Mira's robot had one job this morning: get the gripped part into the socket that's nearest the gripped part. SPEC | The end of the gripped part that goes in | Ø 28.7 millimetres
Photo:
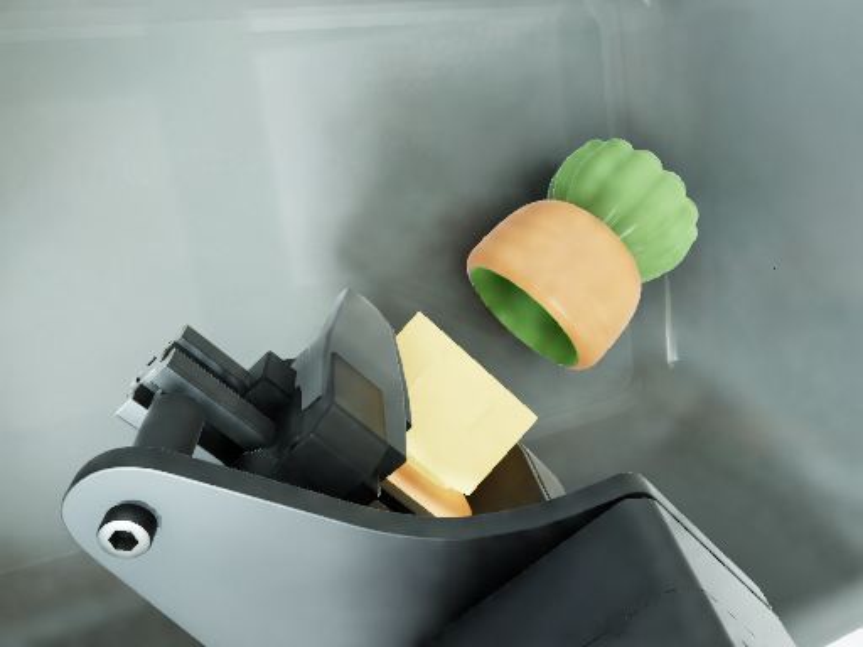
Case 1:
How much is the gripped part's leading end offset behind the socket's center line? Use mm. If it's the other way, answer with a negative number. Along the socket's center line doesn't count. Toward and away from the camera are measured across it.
-18
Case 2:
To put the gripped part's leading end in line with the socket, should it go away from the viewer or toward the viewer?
away
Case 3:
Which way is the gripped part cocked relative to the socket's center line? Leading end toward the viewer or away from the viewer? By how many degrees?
11° toward
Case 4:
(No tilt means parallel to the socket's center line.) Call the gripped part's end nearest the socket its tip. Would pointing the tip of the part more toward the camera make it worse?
Yes
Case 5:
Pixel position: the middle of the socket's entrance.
(523, 317)
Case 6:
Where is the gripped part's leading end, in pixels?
(478, 363)
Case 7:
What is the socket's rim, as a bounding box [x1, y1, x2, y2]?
[471, 267, 577, 365]
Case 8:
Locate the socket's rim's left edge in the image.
(471, 270)
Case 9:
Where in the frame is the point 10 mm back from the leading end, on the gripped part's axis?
(443, 403)
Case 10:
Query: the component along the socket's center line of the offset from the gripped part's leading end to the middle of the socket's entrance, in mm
18
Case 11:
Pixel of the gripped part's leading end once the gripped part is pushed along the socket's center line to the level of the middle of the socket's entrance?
(539, 296)
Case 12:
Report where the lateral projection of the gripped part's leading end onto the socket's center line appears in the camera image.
(468, 377)
